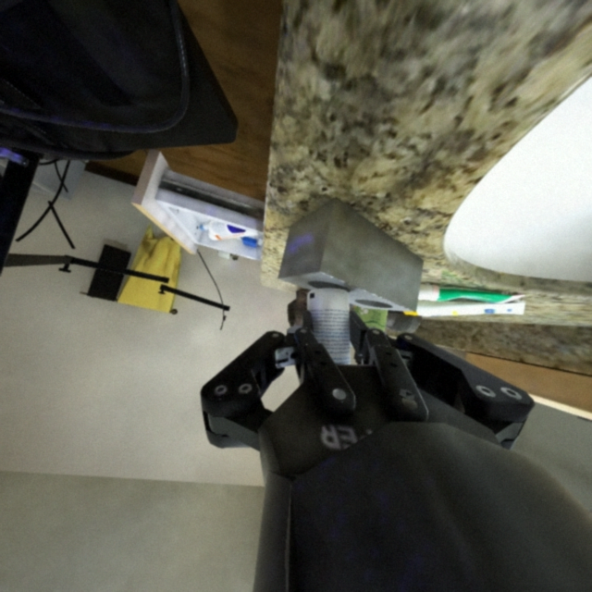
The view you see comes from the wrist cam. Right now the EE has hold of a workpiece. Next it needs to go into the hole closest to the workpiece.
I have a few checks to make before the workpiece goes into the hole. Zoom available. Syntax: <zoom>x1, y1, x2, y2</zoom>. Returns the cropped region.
<zoom>270, 250, 390, 370</zoom>
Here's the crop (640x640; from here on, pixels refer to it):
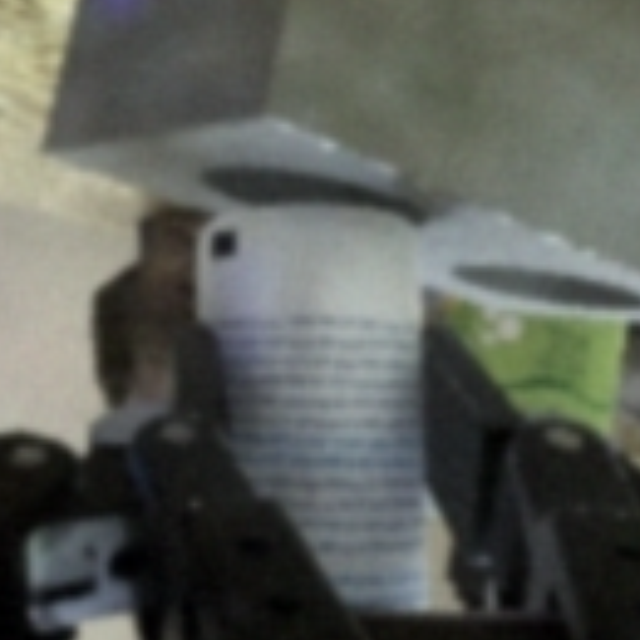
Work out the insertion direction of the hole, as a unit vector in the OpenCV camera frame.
[0.22, -0.97, 0.12]
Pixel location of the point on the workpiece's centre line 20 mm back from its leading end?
[307, 337]
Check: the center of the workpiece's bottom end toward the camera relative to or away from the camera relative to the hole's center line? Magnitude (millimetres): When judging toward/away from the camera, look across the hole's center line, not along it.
Hard to tell from this view: somewhere between 6.0 mm toward and 12.0 mm away. I'd look again from closer, or from another side.
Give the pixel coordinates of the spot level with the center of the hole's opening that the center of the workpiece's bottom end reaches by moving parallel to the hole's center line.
[311, 196]
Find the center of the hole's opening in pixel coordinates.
[311, 200]
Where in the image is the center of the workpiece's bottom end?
[306, 222]
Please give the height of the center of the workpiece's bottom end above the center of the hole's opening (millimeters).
4.6 mm
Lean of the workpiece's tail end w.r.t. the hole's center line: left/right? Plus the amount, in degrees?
Right, 12°
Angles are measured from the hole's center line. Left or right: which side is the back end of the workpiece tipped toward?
Right
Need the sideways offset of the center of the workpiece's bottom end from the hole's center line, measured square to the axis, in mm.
2.8 mm
